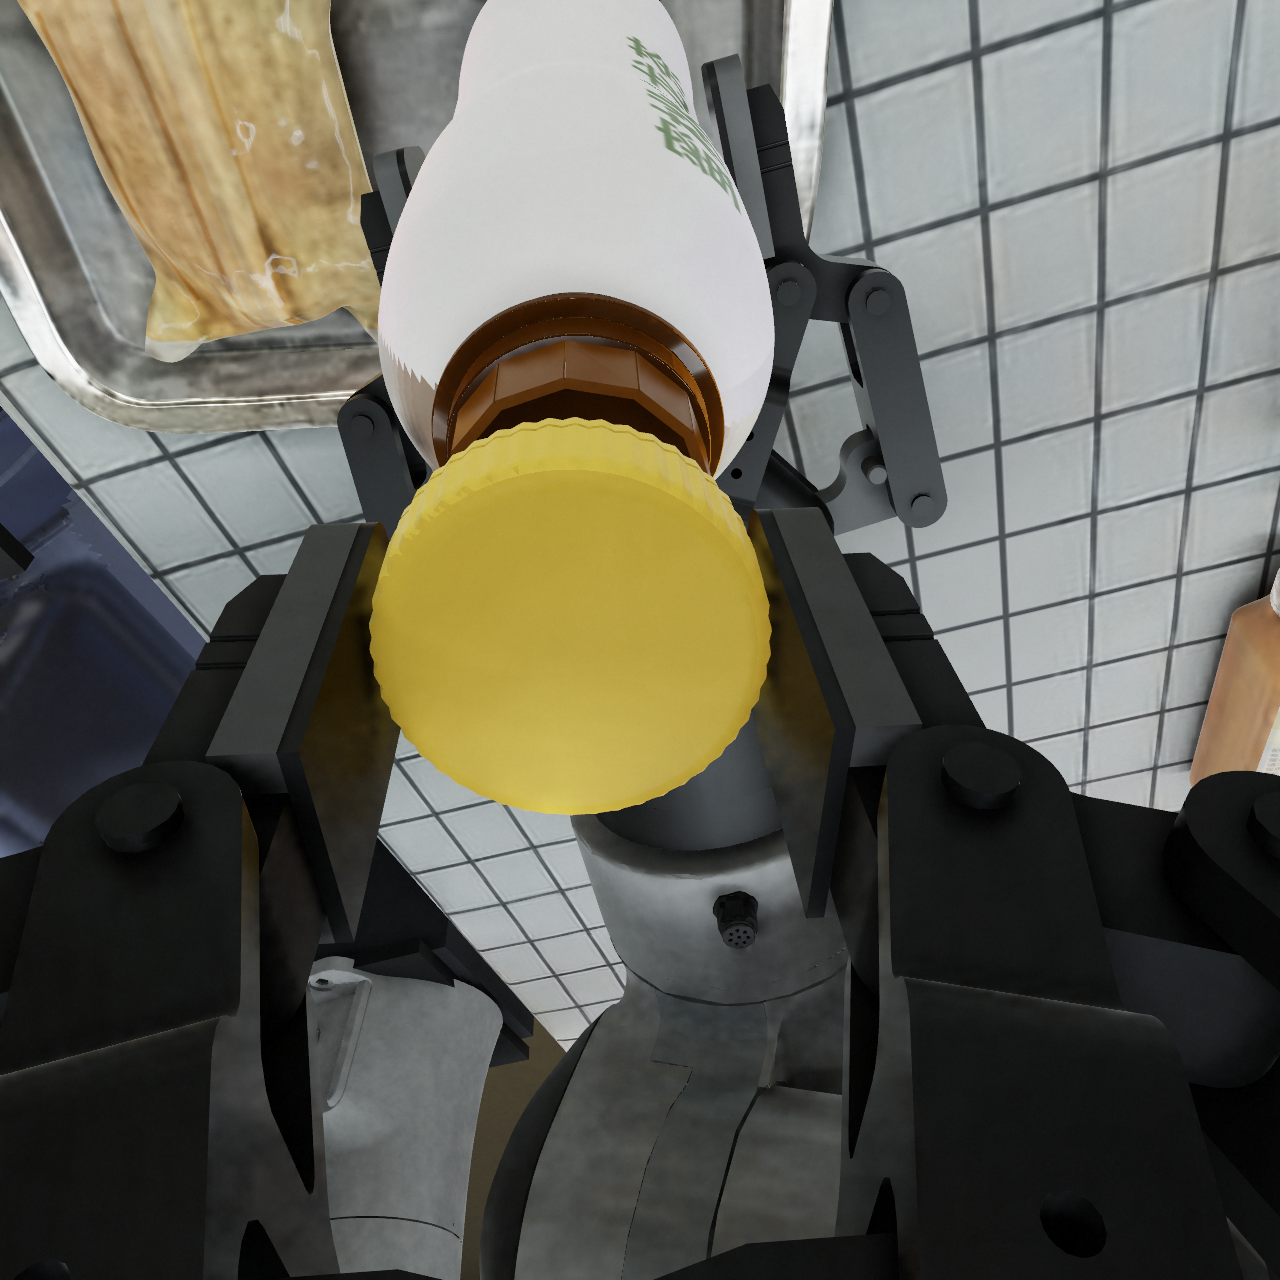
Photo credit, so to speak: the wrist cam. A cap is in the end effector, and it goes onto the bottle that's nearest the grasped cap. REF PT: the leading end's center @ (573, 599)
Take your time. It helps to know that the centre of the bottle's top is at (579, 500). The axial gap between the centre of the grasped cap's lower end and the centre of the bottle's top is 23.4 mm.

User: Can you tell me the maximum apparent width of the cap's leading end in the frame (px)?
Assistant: 371
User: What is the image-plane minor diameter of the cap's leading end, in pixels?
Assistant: 337
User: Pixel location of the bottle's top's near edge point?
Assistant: (579, 378)
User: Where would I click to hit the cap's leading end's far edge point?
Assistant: (574, 754)
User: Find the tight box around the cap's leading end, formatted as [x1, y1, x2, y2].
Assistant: [386, 415, 756, 754]
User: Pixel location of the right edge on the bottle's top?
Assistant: (712, 501)
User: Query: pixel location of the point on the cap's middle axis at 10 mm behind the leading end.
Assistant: (573, 642)
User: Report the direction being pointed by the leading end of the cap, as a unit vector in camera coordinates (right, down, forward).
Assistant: [-0.06, -0.45, 0.89]
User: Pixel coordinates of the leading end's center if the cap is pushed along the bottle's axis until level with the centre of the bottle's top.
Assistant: (574, 479)
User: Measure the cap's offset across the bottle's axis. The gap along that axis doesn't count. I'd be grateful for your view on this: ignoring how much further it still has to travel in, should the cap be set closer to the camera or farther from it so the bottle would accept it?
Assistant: farther
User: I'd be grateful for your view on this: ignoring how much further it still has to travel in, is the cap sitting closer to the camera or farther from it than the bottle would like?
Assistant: closer
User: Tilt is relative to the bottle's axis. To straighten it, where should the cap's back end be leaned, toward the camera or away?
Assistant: It should be leaned away from the camera.
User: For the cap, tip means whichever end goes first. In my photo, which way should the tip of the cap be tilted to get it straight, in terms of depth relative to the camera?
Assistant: Toward the camera
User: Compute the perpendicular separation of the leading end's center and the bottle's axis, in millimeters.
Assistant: 3.3
